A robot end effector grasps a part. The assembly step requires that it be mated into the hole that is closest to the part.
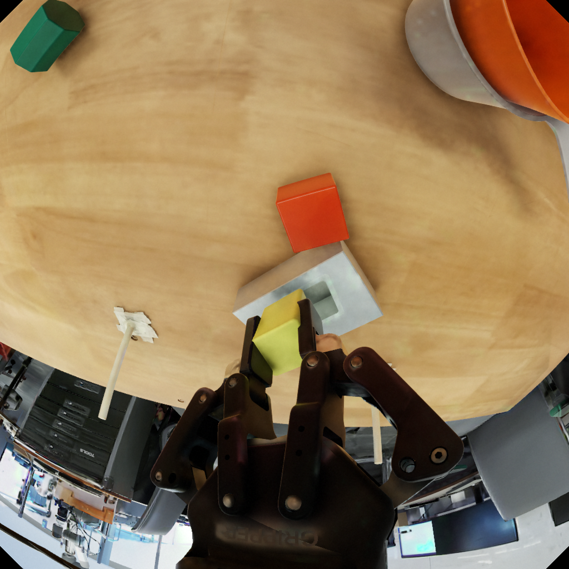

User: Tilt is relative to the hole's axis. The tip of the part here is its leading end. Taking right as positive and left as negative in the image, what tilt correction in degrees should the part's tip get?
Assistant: -4.8°
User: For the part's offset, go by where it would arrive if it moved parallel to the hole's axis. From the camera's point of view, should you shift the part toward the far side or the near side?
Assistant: The far side
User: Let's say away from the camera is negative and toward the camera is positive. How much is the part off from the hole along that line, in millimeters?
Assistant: +1.6 mm
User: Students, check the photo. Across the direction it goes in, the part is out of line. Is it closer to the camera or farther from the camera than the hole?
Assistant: Closer
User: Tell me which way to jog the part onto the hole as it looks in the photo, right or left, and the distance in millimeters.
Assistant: Right, 14.1 millimeters
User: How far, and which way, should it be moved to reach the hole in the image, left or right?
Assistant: 14.1 mm right
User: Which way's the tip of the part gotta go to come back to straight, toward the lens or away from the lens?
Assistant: Toward
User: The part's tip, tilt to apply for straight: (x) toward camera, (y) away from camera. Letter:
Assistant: x
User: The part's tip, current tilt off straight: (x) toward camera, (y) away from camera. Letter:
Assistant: y
